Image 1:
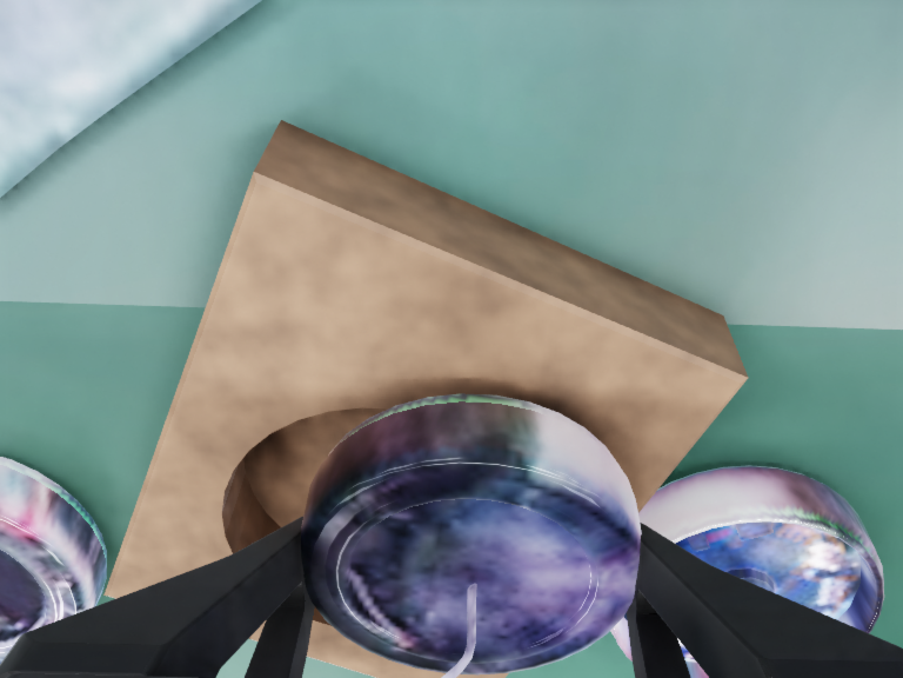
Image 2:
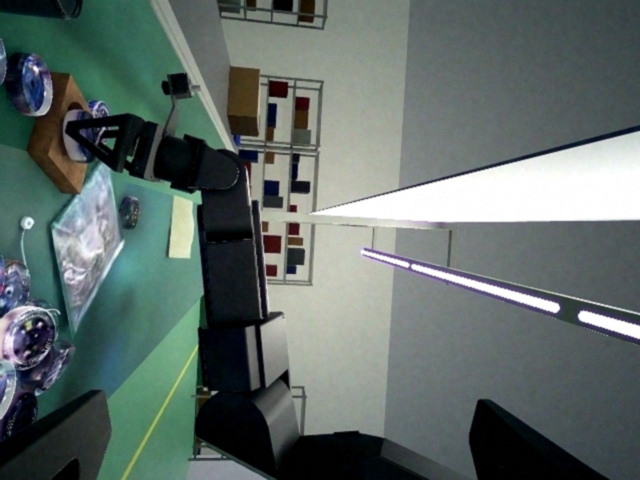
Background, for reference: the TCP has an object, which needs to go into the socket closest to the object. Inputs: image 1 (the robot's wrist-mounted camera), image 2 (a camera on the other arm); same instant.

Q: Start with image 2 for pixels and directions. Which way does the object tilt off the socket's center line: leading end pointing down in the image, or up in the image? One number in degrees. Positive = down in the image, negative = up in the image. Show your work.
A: Leading end at (74, 136)
30 mm back along its center line: (100, 137)
If it were straight, that would be at (100, 138)
The difference has a component of 1.5 px up in the image
At about 0.83 px/mm, that's 1.5 / 0.83 = 1.8 mm
Its tail end leans asin(1.8 / 30) = 3° that way, so its leading end points down in the image
Final answer: 3

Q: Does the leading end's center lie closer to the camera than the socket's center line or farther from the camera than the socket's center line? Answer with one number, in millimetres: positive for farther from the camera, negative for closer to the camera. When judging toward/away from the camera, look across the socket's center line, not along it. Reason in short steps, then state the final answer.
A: Image 2: leading end at (74, 136), socket at (77, 129)
Image 1: leading end at (471, 510), socket at (381, 532)
Let g be the gap along the axis, d the offset away from image 2's camera, and s the offset downward in image 2
s ≈ 9.4 mm
In image 2 it looks -3.0 mm out along the axis: 0.92 g + 0.38 d = -3.0
In image 1 it looks 17.0 mm across the axis (right is positive): -0.96 d - 0.29 s = 17.0
Solving: g = 5.2 mm, d = -20.5 mm
Final answer: -20.5
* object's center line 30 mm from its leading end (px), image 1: (468, 643)
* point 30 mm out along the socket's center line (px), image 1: (365, 653)
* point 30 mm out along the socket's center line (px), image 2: (102, 131)
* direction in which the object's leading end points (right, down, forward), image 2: [-0.99, 0.01, -0.12]
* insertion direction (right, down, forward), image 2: [-0.99, -0.05, -0.12]
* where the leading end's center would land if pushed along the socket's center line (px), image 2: (70, 136)
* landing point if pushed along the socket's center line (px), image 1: (471, 491)

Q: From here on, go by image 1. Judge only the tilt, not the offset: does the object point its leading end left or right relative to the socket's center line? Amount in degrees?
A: 0°
